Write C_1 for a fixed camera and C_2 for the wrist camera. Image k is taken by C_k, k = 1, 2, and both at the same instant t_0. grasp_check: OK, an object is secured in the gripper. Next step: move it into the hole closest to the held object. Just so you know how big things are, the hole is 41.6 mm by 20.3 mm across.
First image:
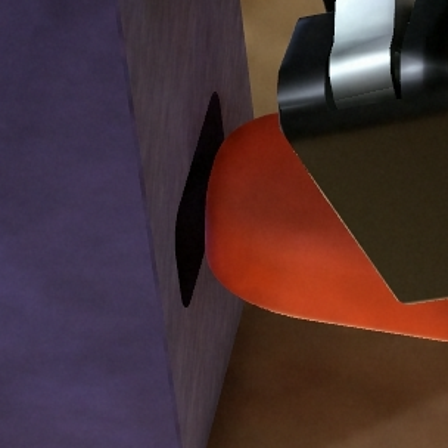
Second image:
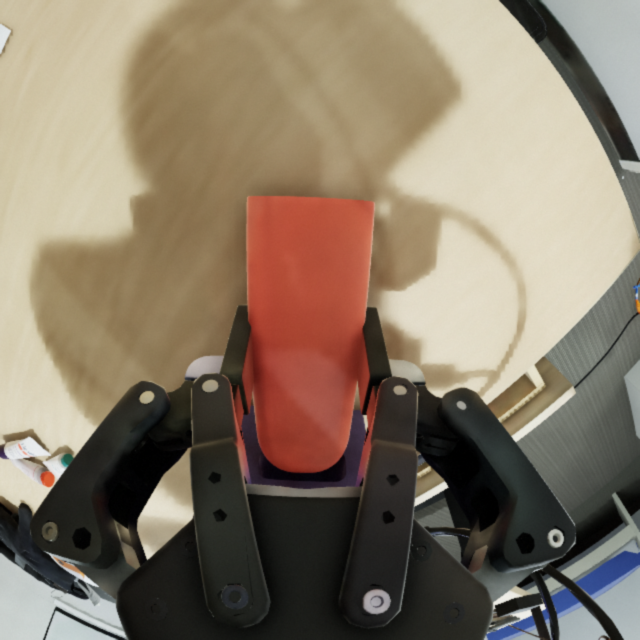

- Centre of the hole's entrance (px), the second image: (302, 464)
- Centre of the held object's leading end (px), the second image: (302, 462)

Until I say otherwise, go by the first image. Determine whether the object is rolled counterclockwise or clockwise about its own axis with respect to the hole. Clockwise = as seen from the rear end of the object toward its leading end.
Counterclockwise
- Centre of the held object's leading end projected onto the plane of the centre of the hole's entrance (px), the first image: (200, 198)
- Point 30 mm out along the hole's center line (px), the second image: (303, 419)
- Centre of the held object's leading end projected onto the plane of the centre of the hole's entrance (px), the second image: (302, 464)
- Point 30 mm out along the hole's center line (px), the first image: (373, 204)
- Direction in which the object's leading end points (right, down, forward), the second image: [-0.05, 0.95, 0.32]

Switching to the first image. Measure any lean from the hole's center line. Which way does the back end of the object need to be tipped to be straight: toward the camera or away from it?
The back end needs to be tipped toward the camera.

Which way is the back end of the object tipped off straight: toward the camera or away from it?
The back end is tipped away from the camera.
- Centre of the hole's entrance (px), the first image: (200, 198)
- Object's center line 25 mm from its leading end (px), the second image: (303, 420)

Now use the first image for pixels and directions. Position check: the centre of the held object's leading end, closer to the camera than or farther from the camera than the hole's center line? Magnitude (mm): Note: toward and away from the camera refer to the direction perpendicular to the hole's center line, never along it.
0.3 mm closer
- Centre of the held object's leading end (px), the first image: (209, 199)
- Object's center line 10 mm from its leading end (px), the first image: (267, 206)
